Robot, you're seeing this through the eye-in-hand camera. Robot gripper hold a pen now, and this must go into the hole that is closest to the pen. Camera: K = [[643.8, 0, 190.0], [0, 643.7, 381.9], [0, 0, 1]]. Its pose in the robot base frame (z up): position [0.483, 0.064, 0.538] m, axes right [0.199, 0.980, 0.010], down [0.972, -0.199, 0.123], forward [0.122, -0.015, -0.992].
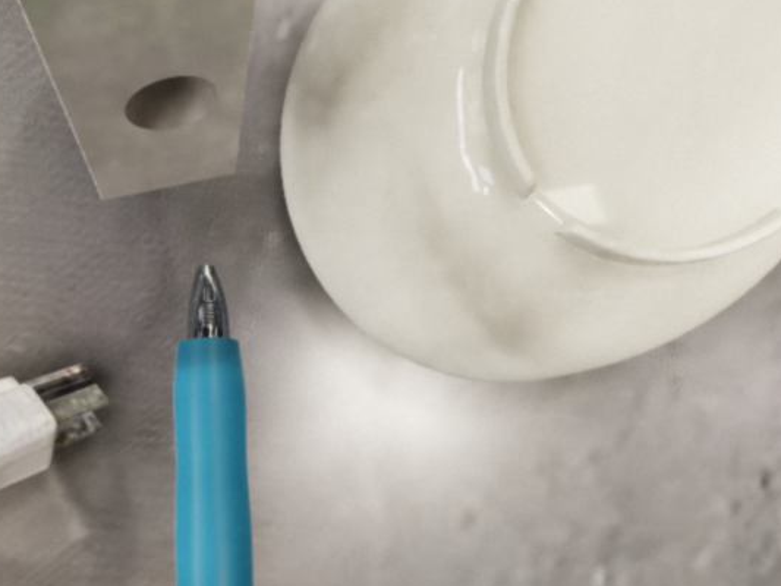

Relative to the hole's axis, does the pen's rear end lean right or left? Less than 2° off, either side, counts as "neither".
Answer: Left
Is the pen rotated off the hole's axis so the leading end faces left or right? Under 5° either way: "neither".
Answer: Right
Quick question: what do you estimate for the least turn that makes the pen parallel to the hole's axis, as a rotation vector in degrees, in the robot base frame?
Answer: [-2, 4, 9]
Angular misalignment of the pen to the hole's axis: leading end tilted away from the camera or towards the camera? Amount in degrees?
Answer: Away, 4°
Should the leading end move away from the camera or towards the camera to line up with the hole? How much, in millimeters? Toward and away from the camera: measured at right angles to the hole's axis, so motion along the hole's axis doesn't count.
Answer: Towards, 3 mm
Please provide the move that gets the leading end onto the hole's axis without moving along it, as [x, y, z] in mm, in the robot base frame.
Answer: [-0.7, -0.2, 3.0]
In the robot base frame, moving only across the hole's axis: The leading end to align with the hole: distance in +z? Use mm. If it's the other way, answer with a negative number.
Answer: 3
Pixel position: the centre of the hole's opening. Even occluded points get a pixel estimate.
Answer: (172, 104)
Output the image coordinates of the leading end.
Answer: (205, 267)
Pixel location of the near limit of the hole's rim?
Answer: (166, 78)
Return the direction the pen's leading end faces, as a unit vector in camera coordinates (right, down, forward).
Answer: [-0.03, -0.99, 0.16]
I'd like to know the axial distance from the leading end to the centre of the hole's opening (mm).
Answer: 26 mm
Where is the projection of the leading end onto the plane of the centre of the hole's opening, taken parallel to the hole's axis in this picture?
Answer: (174, 114)
